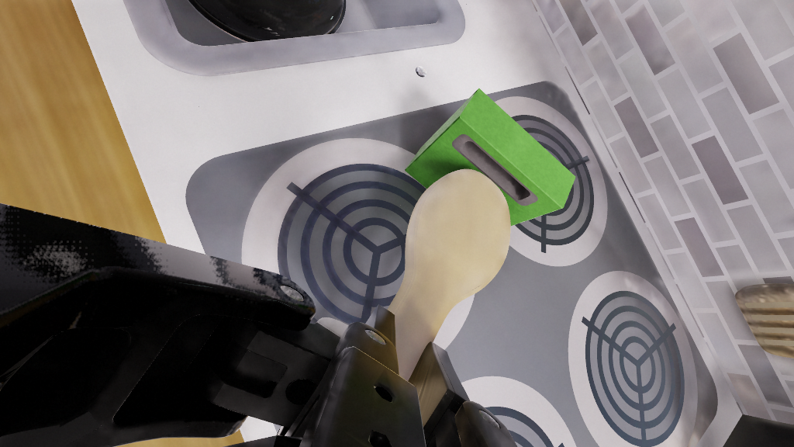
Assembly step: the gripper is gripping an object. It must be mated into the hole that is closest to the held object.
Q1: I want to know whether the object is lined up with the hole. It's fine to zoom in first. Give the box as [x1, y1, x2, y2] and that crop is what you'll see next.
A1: [320, 80, 610, 370]
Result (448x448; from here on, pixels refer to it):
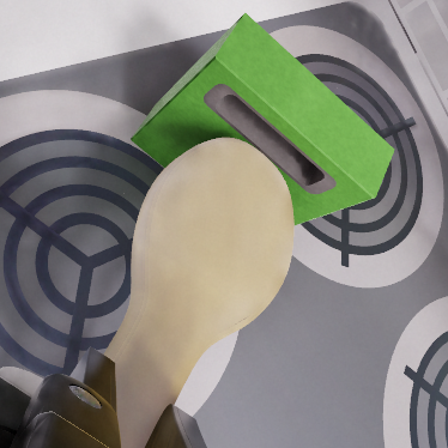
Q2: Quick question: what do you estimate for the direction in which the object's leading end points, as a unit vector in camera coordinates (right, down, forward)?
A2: [0.51, -0.77, 0.40]
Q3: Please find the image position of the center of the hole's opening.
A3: (269, 141)
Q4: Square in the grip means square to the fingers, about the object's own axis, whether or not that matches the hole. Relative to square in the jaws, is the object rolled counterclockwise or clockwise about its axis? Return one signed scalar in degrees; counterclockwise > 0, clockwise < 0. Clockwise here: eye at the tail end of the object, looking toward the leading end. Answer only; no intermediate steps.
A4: -12
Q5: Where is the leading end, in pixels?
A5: (259, 155)
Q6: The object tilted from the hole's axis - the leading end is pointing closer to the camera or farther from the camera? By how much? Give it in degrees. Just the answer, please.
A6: Closer, 1°
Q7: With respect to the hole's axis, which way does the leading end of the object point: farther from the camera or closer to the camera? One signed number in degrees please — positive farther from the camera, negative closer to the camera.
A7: -1
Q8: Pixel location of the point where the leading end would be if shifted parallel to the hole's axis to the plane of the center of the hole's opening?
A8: (260, 154)
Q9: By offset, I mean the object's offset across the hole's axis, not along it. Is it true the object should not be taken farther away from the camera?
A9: Yes
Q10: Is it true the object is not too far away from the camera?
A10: No
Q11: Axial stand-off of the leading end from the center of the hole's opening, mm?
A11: 1 mm
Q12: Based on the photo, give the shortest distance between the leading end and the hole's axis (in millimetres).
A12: 7 mm
